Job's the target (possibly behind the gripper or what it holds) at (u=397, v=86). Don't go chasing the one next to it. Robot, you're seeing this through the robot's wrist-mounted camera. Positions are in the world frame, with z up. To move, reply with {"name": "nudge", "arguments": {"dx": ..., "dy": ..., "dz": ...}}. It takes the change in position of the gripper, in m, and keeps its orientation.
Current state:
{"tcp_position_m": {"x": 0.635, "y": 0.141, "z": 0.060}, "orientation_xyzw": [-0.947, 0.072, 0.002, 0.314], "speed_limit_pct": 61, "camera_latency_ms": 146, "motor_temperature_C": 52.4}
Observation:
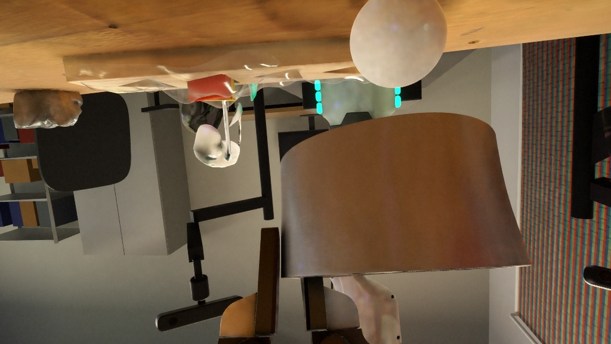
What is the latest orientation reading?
[-0.947, 0.072, 0.002, 0.314]
